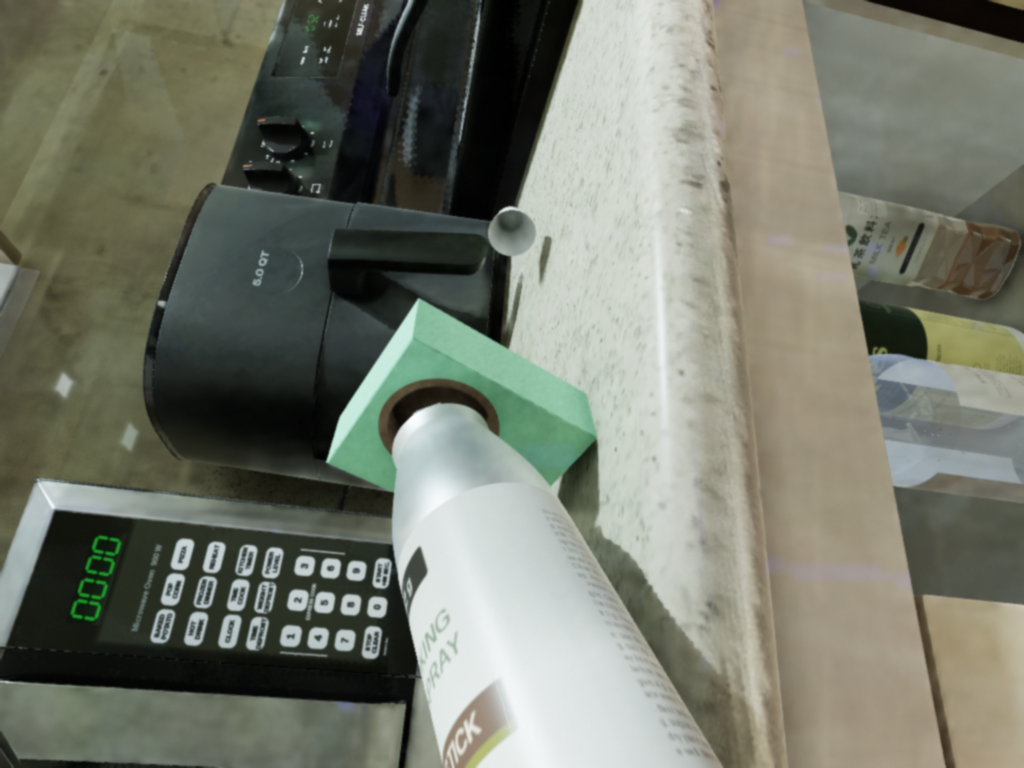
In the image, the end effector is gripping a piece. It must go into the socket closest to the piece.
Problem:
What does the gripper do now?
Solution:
Swing the piece's back end 16° left and 5° farther from the camera, pivoting on its leading end. Shift the piece 1 mm right and 5 mm farther from the camera. Then slide it straight in.
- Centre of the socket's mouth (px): (439, 428)
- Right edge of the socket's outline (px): (490, 432)
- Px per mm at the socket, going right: 2.6
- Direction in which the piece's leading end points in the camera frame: [-0.32, -0.48, 0.82]
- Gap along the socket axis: 9 mm
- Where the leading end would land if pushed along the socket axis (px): (436, 417)
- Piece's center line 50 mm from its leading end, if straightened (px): (426, 530)
